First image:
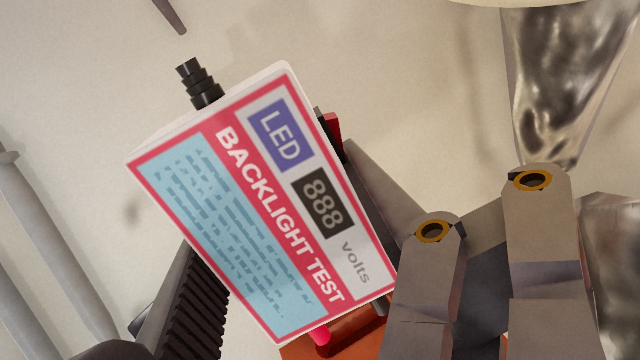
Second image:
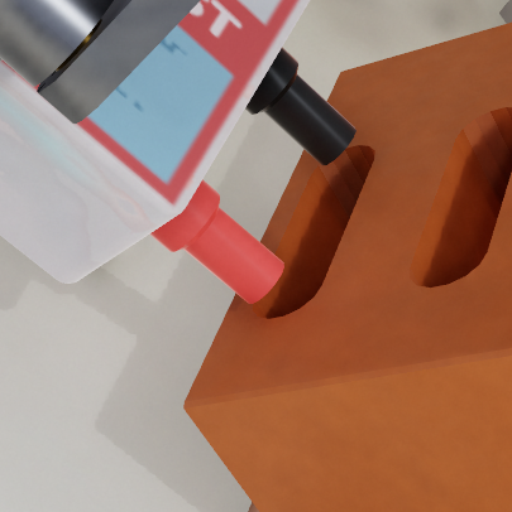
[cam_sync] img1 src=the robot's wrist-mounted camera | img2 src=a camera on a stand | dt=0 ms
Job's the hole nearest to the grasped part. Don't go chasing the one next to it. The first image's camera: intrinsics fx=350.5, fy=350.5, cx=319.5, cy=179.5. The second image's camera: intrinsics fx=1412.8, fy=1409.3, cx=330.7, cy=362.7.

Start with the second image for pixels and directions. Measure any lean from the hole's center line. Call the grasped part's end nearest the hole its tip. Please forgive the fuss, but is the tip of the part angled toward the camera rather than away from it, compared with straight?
Yes
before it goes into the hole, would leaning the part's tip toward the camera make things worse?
yes
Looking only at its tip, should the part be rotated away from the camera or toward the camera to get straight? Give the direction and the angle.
Away from the camera, 11.1°
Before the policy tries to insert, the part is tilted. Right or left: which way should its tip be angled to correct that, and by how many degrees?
Left, 17.1 degrees
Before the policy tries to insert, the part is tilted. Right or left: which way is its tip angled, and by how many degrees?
Right, 17.1 degrees
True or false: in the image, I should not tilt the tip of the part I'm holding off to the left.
False
